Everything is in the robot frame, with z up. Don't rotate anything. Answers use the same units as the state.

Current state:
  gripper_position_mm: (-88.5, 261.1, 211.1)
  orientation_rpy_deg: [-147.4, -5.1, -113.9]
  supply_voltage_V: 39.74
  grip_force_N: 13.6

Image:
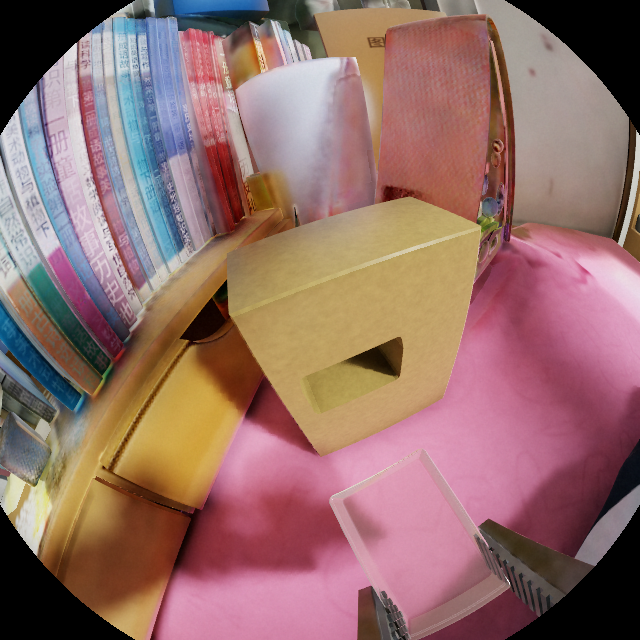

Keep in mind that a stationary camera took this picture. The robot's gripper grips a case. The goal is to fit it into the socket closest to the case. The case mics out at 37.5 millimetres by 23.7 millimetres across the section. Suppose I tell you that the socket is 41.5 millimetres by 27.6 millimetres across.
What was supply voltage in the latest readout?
39.74 V
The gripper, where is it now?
(-88.5, 261.1, 211.1)
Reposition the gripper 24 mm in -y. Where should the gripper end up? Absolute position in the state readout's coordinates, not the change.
(-88.5, 237.1, 211.1)
